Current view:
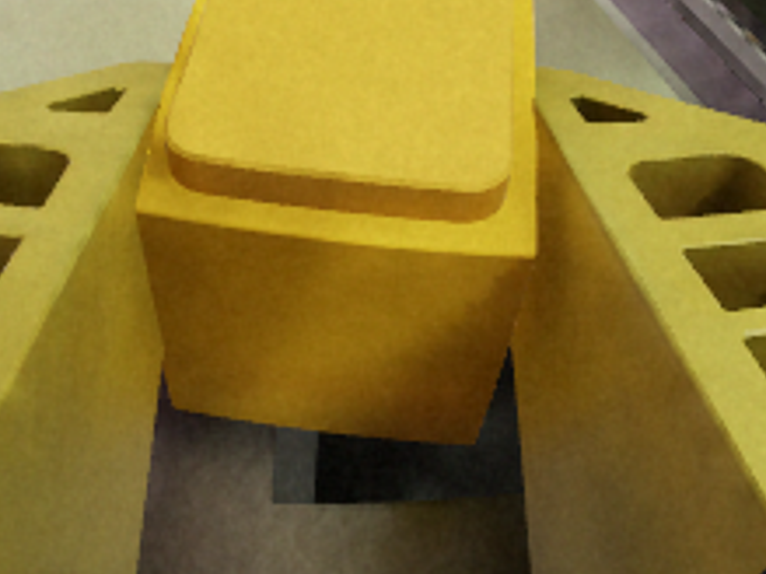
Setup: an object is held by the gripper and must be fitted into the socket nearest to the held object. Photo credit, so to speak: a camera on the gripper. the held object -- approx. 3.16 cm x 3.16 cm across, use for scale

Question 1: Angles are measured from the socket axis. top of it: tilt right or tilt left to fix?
left
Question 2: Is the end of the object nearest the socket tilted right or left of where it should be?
left
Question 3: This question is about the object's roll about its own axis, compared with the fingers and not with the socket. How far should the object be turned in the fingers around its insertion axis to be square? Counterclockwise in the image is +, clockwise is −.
7°
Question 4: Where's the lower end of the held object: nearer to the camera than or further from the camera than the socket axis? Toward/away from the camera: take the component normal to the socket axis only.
further
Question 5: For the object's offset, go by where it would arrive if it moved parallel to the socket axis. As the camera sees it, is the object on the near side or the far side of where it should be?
the far side
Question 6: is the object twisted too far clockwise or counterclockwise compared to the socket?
clockwise
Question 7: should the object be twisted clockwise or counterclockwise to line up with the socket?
counterclockwise
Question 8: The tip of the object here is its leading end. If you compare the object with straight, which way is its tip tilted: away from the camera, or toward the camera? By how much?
Away from the camera, 3 degrees
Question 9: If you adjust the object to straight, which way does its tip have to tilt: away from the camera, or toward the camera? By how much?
Toward the camera, 3 degrees
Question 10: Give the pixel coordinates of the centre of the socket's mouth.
(426, 369)
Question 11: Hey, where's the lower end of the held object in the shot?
(341, 308)
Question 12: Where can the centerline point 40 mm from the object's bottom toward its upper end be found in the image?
(351, 74)
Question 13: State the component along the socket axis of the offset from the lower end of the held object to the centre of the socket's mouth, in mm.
3.1 mm
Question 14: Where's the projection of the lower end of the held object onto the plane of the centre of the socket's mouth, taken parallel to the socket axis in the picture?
(345, 321)
